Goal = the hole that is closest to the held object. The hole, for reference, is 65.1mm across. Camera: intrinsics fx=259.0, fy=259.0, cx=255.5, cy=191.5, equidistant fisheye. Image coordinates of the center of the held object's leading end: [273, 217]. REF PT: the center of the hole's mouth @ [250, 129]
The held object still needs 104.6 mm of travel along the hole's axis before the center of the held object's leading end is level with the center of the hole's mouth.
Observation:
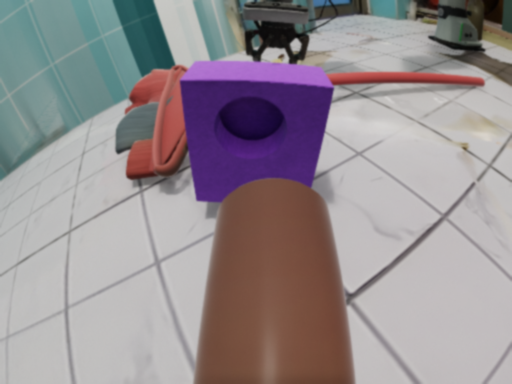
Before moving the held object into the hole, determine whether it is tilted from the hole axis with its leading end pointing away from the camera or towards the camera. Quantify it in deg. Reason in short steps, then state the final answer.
Leading end at [273, 217]
50 mm back along its center line: [274, 299]
If it were straight, that would be at [274, 299]
The difference has a component of 0.6 px towards the camera
At about 0.79 px/mm, that's 0.6 / 0.79 = 0.8 mm
Its back end leans asin(0.8 / 50) = 1° that way, so its leading end points away from the camera
Answer: 1 deg away
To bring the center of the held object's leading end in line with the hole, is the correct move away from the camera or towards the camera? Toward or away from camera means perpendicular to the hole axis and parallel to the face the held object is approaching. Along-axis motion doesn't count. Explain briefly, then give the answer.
Leading end at [273, 217], hole at [250, 129]
Gap along the axis ≈ 104.6 mm
Pushed straight in, it lands at [269, 125]
Its miss has a component of 4.8 px towards the camera
Scale that way ≈ 0.97 px/mm
Offset = 4.8 / 0.97 = 4.9 mm
Answer: away
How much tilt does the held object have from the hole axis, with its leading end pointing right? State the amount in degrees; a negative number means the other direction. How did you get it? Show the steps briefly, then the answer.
Leading end at [273, 217]
50 mm back along its center line: [274, 299]
If it were straight, that would be at [274, 299]
The difference has a component of 0.5 px left
At about 2.16 px/mm, that's 0.5 / 2.16 = 0.2 mm
Its back end leans asin(0.2 / 50) = 0° that way
Answer: 0
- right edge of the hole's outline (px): [286, 130]
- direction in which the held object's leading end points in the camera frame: [0.03, -0.69, 0.72]
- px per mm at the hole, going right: 1.1
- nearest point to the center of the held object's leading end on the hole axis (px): [243, 222]
